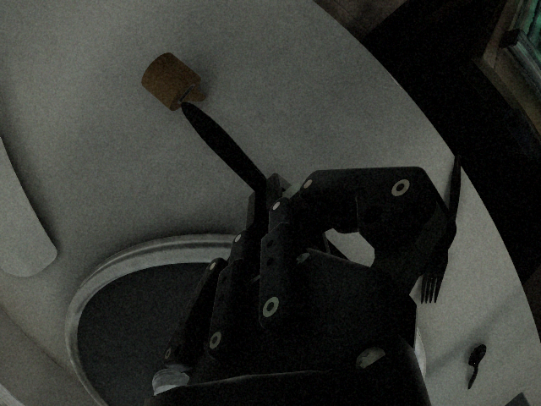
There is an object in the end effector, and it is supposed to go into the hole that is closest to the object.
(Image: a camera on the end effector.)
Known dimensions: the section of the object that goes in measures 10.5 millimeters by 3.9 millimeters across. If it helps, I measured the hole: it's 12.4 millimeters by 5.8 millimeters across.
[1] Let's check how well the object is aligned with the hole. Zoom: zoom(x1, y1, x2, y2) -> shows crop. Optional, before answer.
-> zoom(150, 70, 250, 170)
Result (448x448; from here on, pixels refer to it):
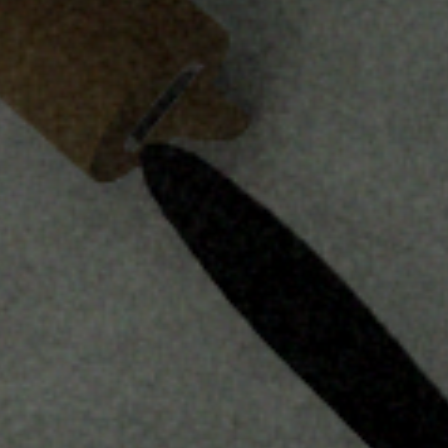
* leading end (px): (145, 147)
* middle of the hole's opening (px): (161, 106)
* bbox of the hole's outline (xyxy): [130, 71, 195, 143]
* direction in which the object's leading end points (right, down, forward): [-0.69, -0.70, -0.19]
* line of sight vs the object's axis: 73°
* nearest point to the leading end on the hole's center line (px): (179, 122)
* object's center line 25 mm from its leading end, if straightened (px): (281, 265)
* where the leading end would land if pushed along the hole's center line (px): (126, 131)
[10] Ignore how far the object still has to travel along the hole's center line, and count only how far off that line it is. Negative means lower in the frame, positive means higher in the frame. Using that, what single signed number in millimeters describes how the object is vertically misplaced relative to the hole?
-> -5.5 mm
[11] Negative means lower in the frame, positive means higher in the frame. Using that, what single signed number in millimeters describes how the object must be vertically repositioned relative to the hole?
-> +5.5 mm
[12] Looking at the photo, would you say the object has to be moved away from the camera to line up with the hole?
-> Yes
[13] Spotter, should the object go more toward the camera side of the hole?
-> No
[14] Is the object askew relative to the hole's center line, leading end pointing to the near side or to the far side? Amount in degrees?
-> near side, 1°
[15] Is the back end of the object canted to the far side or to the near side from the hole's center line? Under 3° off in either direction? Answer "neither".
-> neither
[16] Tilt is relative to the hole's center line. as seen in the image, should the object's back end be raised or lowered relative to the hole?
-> it should be raised.
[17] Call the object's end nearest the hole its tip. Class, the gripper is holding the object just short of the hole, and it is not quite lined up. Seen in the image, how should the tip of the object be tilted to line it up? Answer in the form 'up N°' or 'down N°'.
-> down 4°
